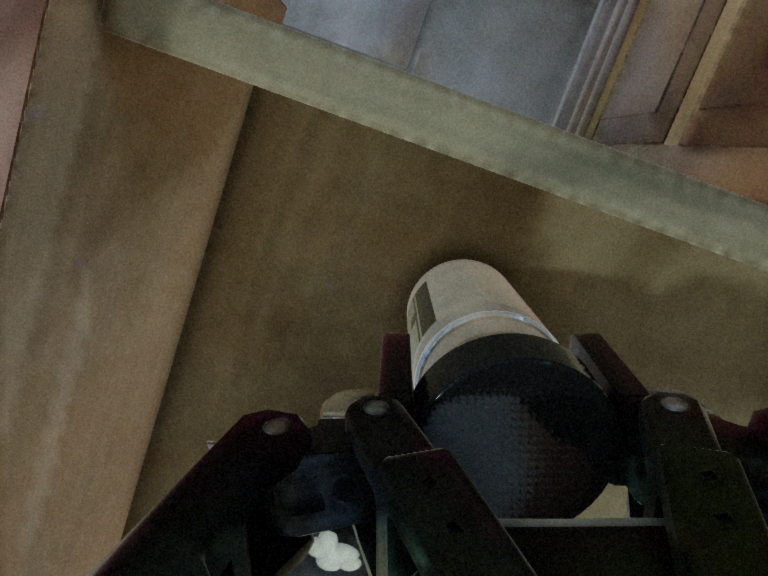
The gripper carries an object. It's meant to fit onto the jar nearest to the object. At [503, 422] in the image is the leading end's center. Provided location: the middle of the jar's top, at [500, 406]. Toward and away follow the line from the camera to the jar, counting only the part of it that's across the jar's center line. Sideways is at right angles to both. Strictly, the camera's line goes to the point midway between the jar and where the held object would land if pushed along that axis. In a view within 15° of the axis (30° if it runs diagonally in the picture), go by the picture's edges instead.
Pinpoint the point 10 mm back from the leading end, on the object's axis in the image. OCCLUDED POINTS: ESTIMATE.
[513, 448]
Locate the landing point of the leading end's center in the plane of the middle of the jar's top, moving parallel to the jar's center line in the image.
[493, 396]
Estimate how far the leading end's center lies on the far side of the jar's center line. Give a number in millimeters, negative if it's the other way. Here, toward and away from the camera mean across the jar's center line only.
-3.2
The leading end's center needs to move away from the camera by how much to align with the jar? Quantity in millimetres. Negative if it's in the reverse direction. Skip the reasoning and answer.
3.2
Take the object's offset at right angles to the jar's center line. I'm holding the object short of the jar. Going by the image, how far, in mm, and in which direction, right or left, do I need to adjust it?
0.7 mm, right
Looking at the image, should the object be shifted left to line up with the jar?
No
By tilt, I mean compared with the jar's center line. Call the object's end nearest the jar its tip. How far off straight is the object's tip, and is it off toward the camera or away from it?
8°, toward the camera
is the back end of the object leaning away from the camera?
yes
